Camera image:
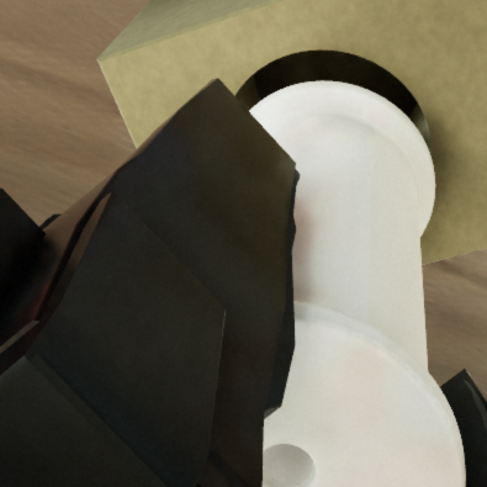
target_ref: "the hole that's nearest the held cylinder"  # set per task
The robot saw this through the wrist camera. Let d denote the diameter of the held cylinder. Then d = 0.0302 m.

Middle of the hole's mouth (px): (325, 149)
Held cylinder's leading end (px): (328, 178)
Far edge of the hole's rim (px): (311, 241)
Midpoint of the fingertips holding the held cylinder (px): (301, 317)
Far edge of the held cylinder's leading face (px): (314, 269)
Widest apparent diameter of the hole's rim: 211 px
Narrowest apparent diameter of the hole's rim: 190 px
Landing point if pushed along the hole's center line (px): (329, 167)
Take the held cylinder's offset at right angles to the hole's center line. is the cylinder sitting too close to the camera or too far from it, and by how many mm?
too far from the camera, 2.8 mm
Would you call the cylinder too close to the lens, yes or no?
No
